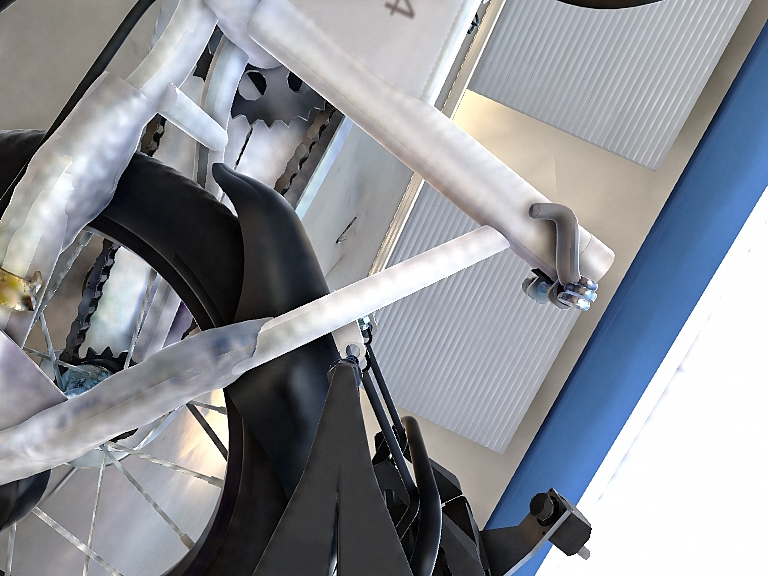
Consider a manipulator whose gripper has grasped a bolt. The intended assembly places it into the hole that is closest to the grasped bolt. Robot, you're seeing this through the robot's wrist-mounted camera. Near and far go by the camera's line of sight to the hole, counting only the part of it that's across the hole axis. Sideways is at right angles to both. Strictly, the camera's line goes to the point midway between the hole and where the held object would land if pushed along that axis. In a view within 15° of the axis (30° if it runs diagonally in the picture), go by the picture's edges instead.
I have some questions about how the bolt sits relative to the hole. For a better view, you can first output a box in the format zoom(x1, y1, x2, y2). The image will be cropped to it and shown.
zoom(300, 300, 400, 400)
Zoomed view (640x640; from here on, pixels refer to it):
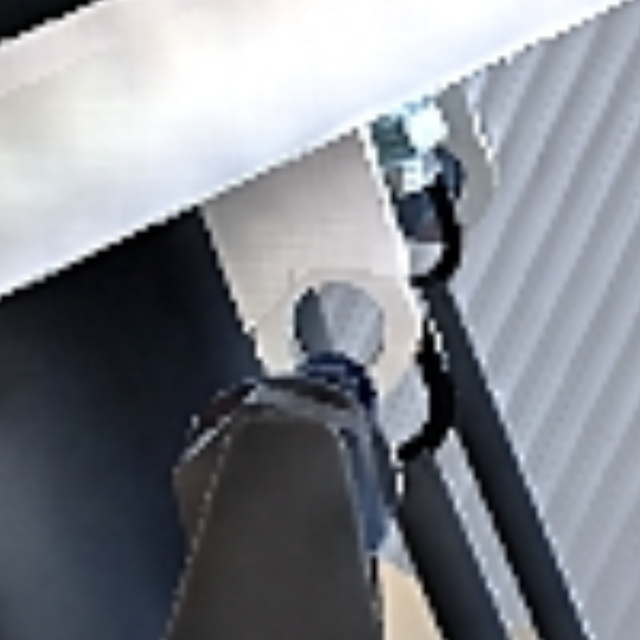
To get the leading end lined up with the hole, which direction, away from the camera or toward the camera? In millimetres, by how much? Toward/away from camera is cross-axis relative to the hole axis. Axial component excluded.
Away, 3.8 mm
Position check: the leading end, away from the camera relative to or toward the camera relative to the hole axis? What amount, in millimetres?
Toward, 3.8 mm
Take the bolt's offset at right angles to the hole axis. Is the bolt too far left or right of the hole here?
right
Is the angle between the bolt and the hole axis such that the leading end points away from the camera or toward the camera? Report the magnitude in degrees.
Unclear from this view: somewhere between 21.0° toward and 10.0° away. I'd look again from closer, or from another side.
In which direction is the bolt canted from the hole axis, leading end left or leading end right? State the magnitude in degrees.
Can't tell exactly from this view: somewhere between 13.0° left and 17.0° right. A closer look or another angle would help.
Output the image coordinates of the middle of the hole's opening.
[335, 330]
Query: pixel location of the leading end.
[331, 398]
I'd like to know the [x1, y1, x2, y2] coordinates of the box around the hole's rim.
[287, 282, 384, 378]
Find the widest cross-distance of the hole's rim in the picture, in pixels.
97 px
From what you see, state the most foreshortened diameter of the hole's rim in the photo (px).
95 px
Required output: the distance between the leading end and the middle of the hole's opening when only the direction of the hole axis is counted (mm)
27.1 mm
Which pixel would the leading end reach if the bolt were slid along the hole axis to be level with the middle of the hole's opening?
[379, 295]
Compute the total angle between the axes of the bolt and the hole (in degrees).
1.1°
